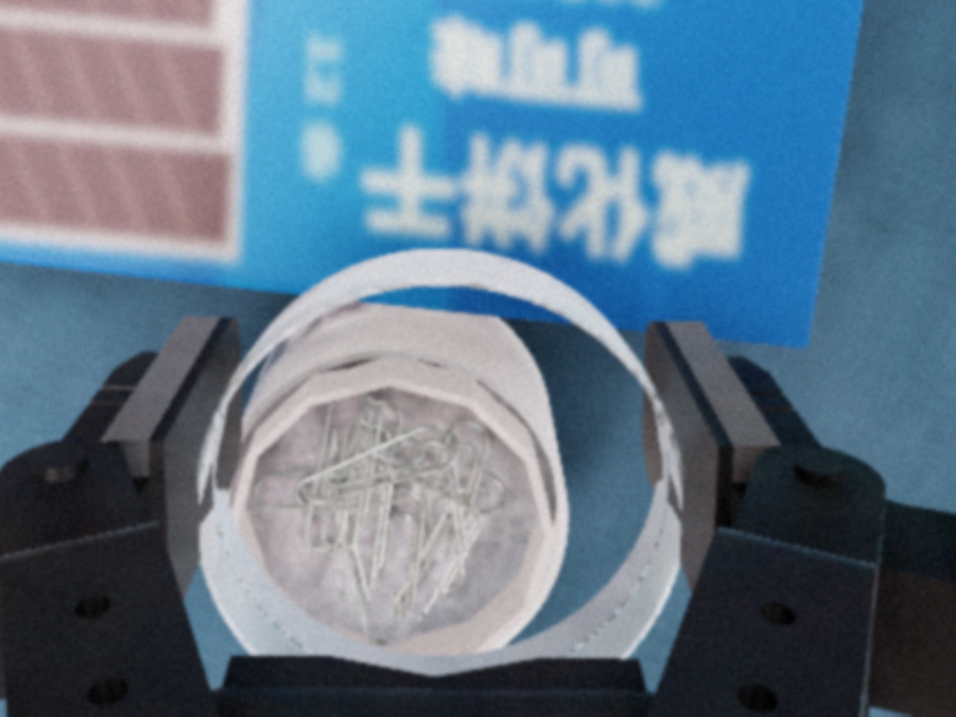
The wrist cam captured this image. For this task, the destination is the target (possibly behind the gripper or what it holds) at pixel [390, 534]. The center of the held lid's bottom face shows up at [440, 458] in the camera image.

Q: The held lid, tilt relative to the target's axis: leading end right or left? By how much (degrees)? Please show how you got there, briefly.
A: Leading end at [440, 458]
10 mm back along its center line: [440, 501]
If it were straight, that would be at [440, 498]
The difference has a component of 0.7 px right
At about 8.25 px/mm, that's 0.7 / 8.25 = 0.1 mm
Its rear end leans asin(0.1 / 10) = 1° that way, so its leading end points left
So: left, 1 degree
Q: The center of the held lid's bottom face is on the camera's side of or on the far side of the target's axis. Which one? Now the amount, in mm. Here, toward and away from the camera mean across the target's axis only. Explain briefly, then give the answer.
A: Leading end at [440, 458], target at [390, 534]
Gap along the axis ≈ 23.7 mm
Pushed straight on, it lands at [441, 383]
Its miss has a component of 154.7 px towards the camera
Scale that way ≈ 6.18 px/mm
Offset = 154.7 / 6.18 = 25.0 mm
So: camera's side, 25.0 mm
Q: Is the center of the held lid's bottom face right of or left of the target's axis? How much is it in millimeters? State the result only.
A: right, 6.5 mm
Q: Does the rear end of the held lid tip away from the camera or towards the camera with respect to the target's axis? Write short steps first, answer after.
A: If it were straight, the held lid would be seen about 27° from end-on
It's seen about 29° from end-on
Its rear end leans 29 - 27 = 2° away from the camera, so its leading end points towards the camera
So: away
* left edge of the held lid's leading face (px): [221, 446]
